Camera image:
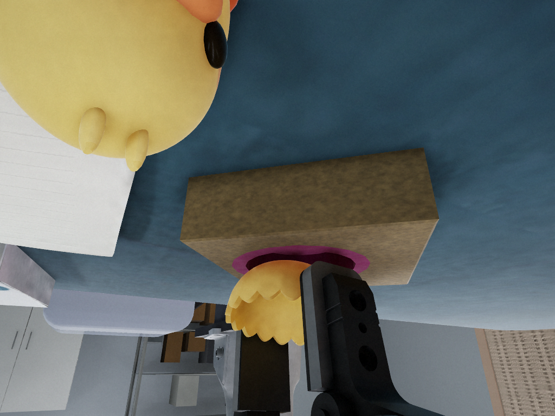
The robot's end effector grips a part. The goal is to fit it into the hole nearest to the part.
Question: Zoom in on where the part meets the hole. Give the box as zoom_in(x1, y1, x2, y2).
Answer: zoom_in(150, 186, 380, 416)
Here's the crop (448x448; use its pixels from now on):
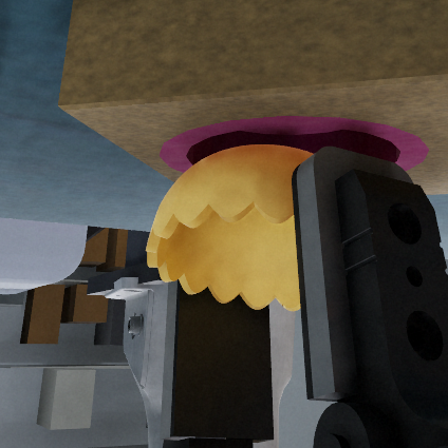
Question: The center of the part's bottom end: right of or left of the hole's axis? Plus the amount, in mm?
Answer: 5 mm left
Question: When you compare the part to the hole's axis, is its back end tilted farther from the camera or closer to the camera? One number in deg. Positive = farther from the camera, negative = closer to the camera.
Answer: -15
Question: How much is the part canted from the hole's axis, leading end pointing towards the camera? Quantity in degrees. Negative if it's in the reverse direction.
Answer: -15
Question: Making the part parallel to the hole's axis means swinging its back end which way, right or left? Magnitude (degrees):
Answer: 3 deg right
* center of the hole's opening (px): (292, 158)
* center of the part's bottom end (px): (271, 175)
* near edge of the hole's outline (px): (293, 125)
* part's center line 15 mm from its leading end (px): (266, 243)
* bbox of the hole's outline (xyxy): [187, 125, 399, 182]
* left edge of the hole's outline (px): (186, 159)
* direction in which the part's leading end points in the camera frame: [0.08, -0.76, 0.65]
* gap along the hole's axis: 4 mm
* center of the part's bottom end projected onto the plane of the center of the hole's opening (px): (271, 158)
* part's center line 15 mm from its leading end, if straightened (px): (271, 248)
